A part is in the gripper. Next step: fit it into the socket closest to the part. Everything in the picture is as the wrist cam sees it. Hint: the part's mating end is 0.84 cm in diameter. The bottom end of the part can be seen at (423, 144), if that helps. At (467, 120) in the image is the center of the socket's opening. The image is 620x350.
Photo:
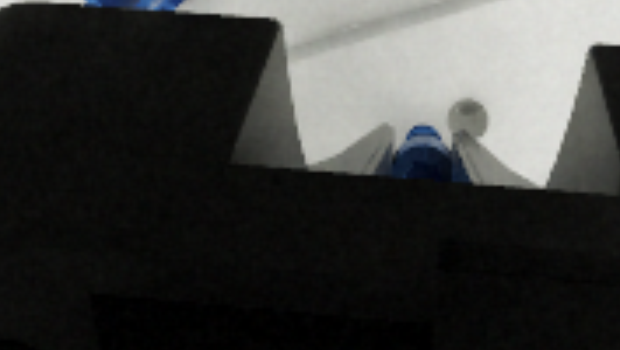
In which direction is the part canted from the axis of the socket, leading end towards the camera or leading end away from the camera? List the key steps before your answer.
If it were straight, the part would be seen about 24° from end-on
It's seen about 12° from end-on
Its rear end leans 24 - 12 = 12° towards the camera, so its leading end points away from the camera
Final answer: Away

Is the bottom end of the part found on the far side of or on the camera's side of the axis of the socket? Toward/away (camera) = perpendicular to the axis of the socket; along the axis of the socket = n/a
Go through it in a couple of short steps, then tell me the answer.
Leading end at (423, 144), socket at (467, 120)
Gap along the axis ≈ 2.8 mm
Pushed straight in, it lands at (423, 138)
Its miss has a component of 19.5 px away from the camera
Scale that way ≈ 4.65 px/mm
Offset = 19.5 / 4.65 = 4.2 mm
Final answer: Far side

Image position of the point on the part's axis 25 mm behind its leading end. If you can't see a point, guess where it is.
(420, 175)

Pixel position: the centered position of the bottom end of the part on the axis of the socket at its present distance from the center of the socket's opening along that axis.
(468, 126)

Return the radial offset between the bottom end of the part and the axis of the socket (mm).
10.4 mm
